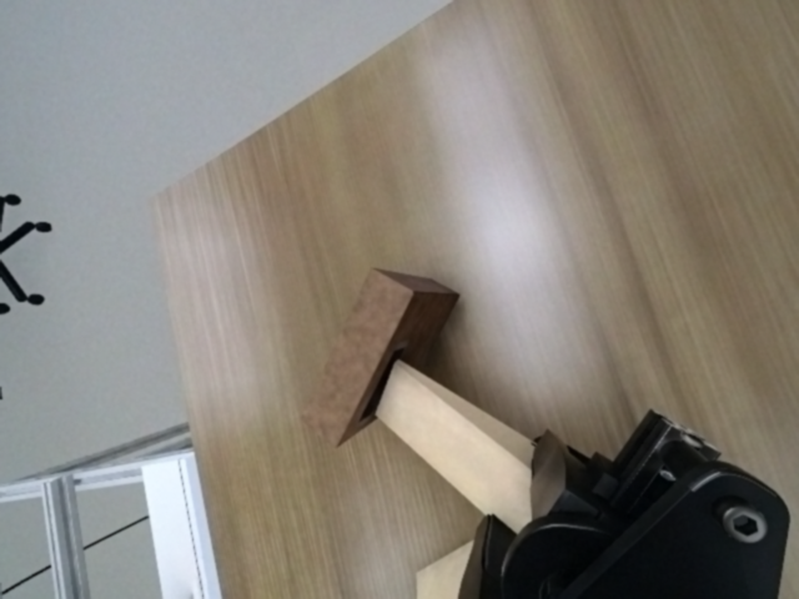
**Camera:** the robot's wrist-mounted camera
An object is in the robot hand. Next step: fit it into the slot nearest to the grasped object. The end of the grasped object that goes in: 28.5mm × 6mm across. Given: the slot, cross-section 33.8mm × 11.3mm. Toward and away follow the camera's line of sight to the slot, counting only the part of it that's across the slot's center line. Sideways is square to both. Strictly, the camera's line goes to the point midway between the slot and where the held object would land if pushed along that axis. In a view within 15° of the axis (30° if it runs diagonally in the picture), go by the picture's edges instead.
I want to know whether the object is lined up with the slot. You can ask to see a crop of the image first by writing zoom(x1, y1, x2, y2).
zoom(300, 280, 590, 570)
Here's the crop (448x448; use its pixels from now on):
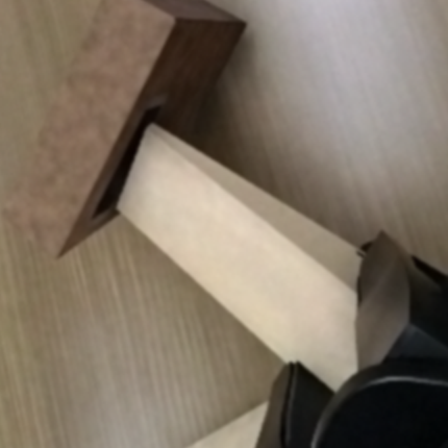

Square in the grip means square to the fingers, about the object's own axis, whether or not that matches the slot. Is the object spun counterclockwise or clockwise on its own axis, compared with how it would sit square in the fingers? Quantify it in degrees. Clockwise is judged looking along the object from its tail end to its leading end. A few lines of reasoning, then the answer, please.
Across its leading end, its midline runs from x=117, y=203 to x=148, y=124
Square in the fingers, that would run from x=109, y=208 to x=155, y=121
So it's rolled about 16° counterclockwise
So: Counterclockwise, 16°

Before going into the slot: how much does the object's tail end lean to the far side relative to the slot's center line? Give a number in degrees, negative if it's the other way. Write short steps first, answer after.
If it were straight, the object would be seen about 76° from end-on
It's seen about 73° from end-on
Its tail end leans 76 - 73 = 3° to the near side, so its leading end points to the far side
So: -3

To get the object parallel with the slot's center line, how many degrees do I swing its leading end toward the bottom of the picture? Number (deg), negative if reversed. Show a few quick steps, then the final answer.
Leading end at x=132, y=165
50 mm back along its center line: x=297, y=289
If it were straight, that would be at x=300, y=283
The difference has a component of 6.8 px toward the bottom of the picture
At about 4.39 px/mm, that's 6.8 / 4.39 = 1.5 mm
Its tail end leans asin(1.5 / 50) = 2° that way, so its leading end points toward the top of the picture
So: 2

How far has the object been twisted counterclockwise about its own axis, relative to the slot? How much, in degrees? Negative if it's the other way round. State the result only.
15

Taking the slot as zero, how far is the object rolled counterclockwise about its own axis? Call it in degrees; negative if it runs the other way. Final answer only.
15
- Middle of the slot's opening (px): x=126, y=161
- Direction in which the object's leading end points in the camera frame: [-0.79, -0.48, 0.39]
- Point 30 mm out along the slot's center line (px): x=224, y=230
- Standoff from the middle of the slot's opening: 0.6 mm
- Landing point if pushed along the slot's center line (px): x=130, y=164
